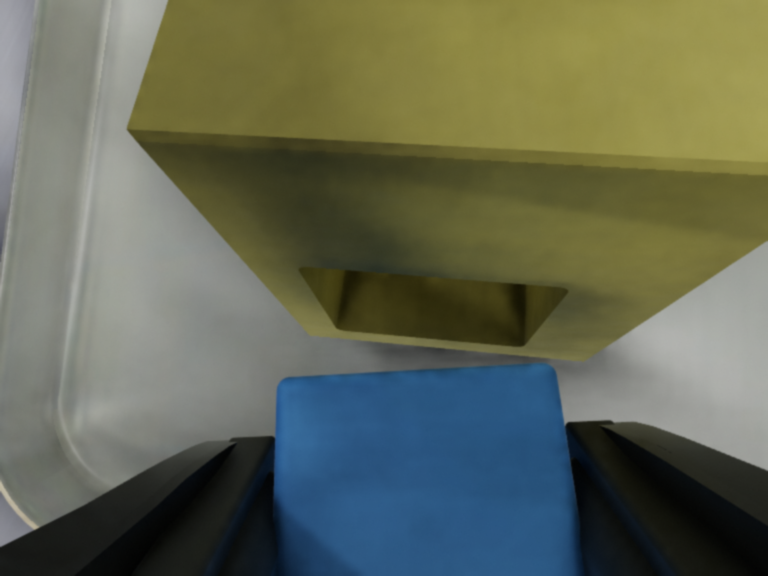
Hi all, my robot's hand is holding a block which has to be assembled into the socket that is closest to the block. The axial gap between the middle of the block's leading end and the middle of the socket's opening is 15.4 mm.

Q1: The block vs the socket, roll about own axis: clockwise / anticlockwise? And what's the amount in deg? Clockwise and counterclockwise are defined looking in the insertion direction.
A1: 0°
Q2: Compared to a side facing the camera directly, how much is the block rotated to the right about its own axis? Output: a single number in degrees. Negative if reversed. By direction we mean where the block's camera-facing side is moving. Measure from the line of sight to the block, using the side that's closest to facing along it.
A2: -1
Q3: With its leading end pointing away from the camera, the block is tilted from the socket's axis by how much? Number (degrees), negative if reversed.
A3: 0
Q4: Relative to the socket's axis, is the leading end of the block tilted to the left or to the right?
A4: Left
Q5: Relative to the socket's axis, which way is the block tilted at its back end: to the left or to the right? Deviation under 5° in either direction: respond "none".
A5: Right
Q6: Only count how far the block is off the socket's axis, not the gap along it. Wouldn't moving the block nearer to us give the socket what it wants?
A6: No
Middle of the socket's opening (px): [428, 313]
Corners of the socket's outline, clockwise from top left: [295, 266], [571, 288], [523, 347], [337, 330]
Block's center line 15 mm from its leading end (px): [422, 485]
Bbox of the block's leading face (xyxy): [274, 359, 557, 405]
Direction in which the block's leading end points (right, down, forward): [-0.04, -0.94, 0.33]
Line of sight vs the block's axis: 82°
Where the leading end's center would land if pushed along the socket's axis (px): [424, 298]
